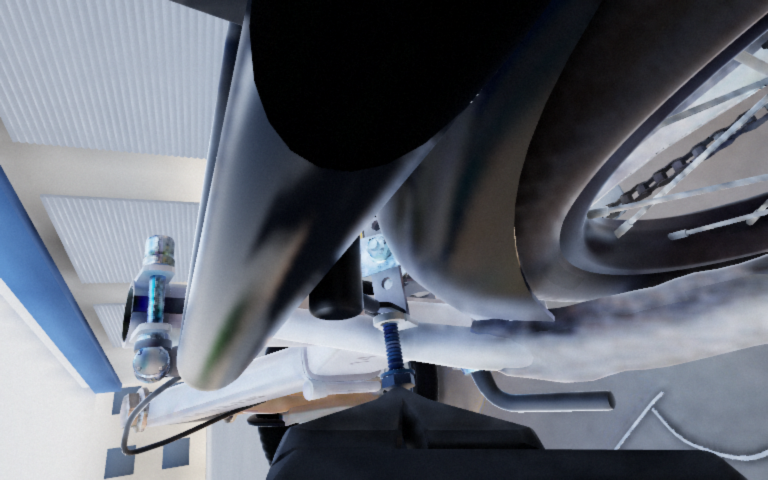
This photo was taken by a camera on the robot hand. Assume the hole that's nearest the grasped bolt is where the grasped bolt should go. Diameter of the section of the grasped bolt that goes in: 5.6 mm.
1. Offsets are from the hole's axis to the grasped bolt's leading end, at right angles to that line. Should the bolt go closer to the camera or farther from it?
Farther
